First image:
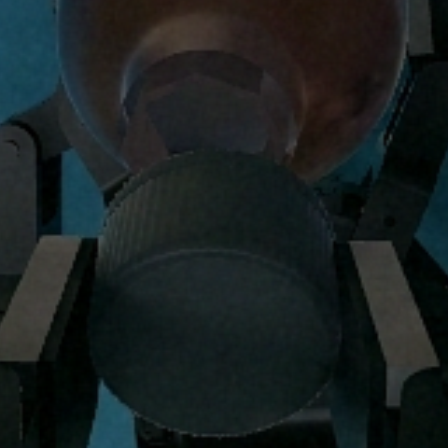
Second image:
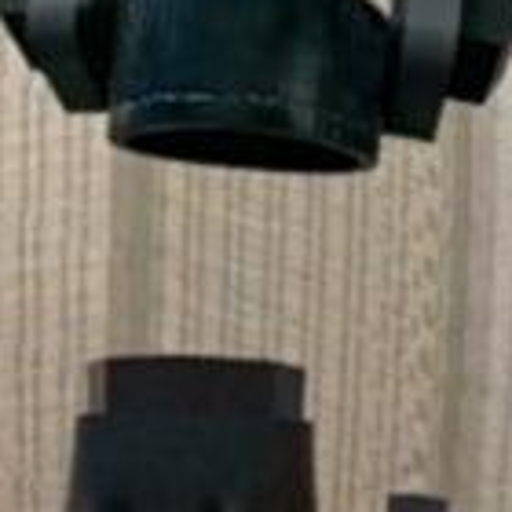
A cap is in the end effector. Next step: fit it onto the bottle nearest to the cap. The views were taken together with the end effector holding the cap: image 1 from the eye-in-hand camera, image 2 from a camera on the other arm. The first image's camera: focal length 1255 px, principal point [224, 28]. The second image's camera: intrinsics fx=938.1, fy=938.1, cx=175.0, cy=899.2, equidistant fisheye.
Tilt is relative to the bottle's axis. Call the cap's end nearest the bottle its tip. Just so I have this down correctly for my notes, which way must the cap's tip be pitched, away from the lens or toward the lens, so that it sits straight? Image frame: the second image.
Toward
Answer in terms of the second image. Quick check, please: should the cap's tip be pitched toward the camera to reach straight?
Yes
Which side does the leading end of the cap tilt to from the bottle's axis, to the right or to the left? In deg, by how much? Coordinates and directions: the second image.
left, 3 degrees
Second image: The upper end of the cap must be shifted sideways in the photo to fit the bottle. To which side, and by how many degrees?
Left, 3°
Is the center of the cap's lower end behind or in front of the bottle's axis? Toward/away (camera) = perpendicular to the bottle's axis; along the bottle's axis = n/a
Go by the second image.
in front
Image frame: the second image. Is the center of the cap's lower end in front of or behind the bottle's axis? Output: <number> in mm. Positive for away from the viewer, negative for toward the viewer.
-1.2
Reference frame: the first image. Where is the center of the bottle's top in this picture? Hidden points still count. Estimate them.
[203, 150]
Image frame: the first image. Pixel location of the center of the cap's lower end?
[217, 245]
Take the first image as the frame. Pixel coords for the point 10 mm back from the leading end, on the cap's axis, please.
[215, 297]
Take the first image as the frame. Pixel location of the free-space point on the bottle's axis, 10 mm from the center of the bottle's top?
[196, 182]
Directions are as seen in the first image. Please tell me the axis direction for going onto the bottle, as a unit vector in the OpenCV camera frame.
[0.08, -0.35, 0.93]
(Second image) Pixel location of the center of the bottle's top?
[197, 362]
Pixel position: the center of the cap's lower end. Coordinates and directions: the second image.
[242, 151]
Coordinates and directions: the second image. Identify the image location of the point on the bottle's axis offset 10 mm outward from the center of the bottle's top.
[200, 279]
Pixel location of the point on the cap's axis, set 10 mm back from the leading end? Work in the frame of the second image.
[249, 72]
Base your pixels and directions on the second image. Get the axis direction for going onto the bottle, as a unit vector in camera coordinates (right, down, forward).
[-0.03, 0.88, 0.48]
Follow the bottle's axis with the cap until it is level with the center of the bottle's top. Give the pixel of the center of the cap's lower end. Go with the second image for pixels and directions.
[234, 363]
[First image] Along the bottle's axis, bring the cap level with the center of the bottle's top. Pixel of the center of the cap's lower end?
[232, 155]
